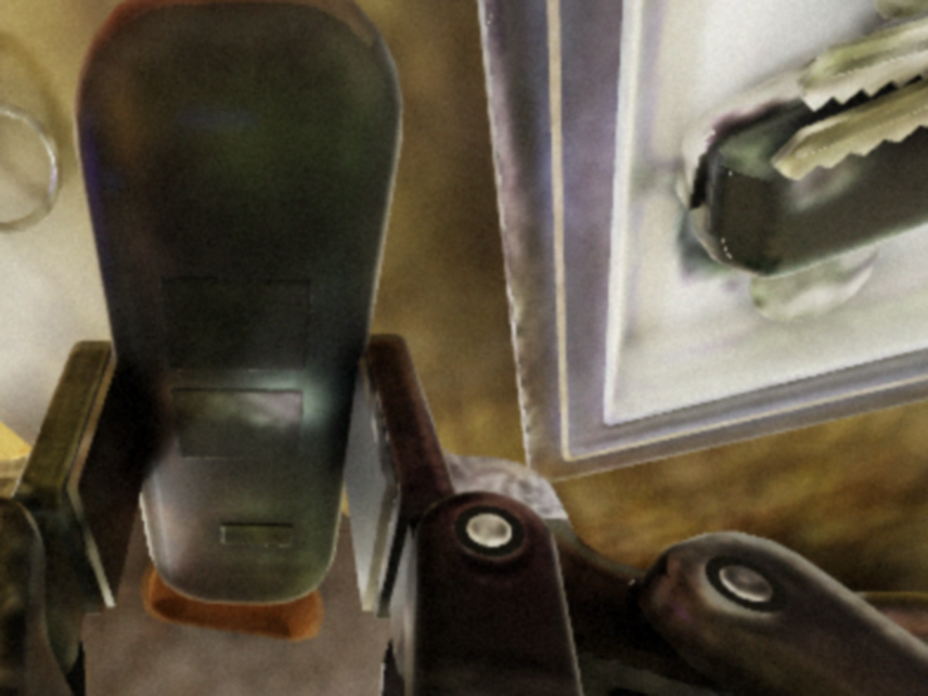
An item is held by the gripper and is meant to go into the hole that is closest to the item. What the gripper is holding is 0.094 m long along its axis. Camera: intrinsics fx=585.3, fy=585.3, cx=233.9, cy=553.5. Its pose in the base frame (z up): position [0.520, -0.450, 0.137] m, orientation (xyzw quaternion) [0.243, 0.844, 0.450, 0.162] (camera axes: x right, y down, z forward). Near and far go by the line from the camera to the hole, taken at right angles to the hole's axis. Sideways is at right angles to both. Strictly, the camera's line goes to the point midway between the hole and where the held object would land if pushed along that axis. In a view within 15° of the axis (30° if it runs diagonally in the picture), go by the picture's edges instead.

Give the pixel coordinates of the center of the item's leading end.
[242, 590]

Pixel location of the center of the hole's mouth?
[234, 598]

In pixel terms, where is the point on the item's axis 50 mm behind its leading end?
[239, 382]

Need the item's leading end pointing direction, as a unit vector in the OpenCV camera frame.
[0.02, 0.67, 0.74]

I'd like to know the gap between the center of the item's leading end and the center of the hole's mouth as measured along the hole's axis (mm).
8.3 mm

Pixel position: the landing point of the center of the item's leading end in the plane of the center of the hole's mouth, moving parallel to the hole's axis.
[234, 607]

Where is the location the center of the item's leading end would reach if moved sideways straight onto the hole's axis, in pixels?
[242, 580]

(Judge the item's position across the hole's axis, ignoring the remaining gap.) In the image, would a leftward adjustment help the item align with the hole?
Yes

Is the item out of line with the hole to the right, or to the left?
right

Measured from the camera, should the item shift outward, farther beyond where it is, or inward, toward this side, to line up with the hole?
Outward

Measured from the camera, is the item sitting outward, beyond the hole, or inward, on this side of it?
Inward

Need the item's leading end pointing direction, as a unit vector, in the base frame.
[0.52, 0.84, 0.16]

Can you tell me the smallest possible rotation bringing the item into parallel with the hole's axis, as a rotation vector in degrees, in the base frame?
[-7, 7, -13]

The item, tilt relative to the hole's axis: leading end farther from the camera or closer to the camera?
Closer

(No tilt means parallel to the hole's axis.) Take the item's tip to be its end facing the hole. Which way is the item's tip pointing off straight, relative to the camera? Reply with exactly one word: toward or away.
toward

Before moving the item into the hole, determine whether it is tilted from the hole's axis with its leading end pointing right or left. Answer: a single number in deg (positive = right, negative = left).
16

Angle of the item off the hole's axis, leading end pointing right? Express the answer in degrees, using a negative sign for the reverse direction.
16

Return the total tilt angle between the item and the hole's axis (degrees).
16°
